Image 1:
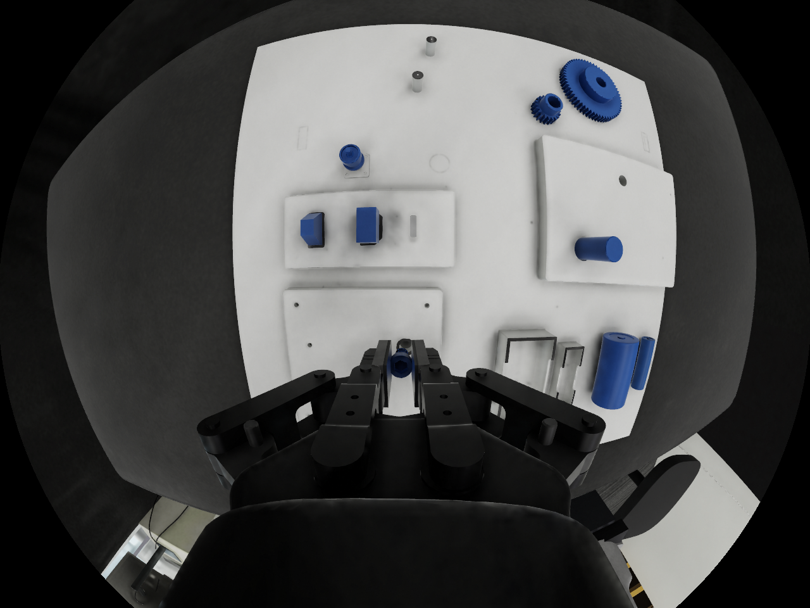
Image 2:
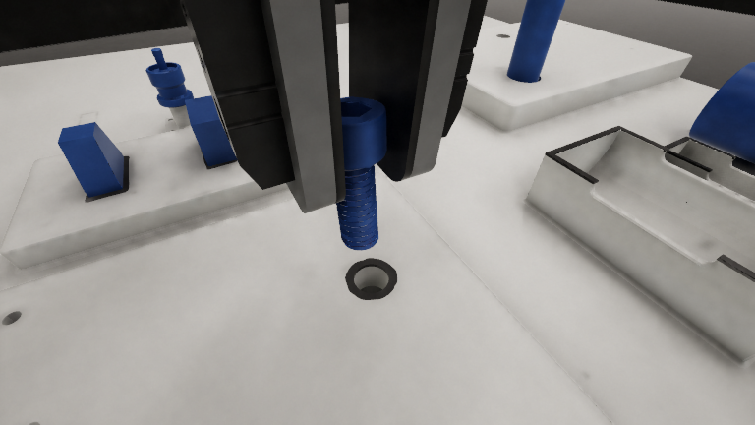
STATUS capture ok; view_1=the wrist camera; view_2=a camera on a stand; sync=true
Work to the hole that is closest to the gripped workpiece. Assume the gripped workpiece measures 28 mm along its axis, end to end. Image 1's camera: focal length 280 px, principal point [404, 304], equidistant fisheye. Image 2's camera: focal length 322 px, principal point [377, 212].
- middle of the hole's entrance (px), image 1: [405, 347]
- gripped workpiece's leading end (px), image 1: [401, 353]
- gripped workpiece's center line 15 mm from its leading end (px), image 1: [401, 360]
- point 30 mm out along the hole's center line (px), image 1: [405, 364]
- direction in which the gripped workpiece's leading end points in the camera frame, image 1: [0.00, -0.07, 1.00]
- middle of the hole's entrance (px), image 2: [371, 278]
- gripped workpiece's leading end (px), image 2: [360, 237]
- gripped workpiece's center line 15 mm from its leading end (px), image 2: [355, 178]
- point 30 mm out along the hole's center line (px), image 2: [370, 184]
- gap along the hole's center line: 15 mm
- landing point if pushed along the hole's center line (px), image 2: [361, 279]
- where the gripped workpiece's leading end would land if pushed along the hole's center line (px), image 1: [402, 346]
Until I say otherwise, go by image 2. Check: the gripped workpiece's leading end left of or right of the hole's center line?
left
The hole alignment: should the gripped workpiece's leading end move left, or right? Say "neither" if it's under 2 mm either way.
right
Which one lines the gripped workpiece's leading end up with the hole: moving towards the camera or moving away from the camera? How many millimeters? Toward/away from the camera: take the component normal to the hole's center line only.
0 mm
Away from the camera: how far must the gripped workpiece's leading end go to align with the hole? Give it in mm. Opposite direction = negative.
0
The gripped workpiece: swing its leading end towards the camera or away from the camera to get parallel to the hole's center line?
away
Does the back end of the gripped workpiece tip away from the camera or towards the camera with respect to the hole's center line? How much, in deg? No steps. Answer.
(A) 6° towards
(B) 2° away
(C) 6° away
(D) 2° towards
C
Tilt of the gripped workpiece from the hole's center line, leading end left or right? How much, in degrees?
right, 2°
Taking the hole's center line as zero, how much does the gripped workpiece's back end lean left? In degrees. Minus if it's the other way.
2
